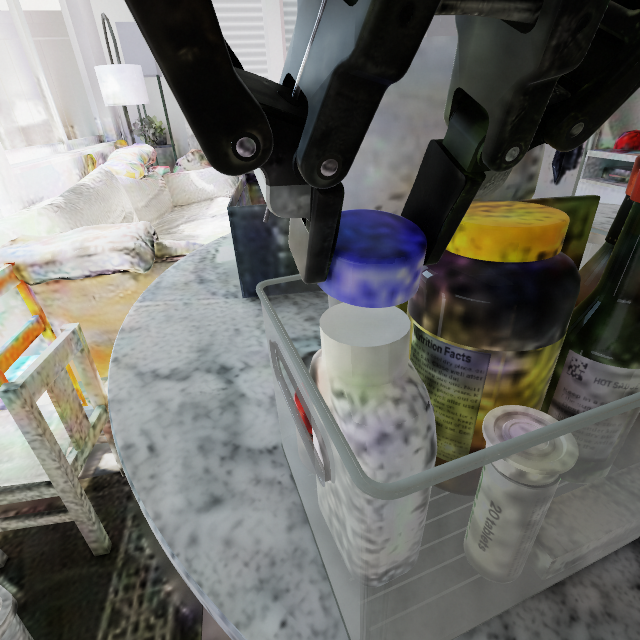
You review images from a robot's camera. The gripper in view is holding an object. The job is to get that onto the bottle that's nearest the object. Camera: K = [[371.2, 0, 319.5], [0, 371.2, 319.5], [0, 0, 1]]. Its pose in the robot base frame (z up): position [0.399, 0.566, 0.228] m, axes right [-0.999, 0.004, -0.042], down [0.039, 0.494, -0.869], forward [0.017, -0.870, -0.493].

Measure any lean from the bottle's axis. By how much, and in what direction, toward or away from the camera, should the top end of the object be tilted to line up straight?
9° away from the camera

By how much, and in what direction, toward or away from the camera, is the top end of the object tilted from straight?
9° toward the camera

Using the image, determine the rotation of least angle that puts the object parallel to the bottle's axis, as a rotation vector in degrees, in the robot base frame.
[10, 4, 0]

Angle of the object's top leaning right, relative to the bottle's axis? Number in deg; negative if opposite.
+5

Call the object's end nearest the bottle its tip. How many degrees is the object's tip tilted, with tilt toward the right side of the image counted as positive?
-5°

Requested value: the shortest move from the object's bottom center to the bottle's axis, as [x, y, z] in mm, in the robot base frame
[0.0, 0.1, 0.0]

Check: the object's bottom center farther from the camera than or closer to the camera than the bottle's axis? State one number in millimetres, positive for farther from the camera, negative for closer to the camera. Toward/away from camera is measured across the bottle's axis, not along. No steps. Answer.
0
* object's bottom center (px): (365, 275)
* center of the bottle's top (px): (364, 320)
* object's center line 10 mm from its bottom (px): (368, 251)
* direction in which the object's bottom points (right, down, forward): [-0.03, 0.77, 0.63]
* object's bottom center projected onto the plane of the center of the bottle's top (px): (364, 320)
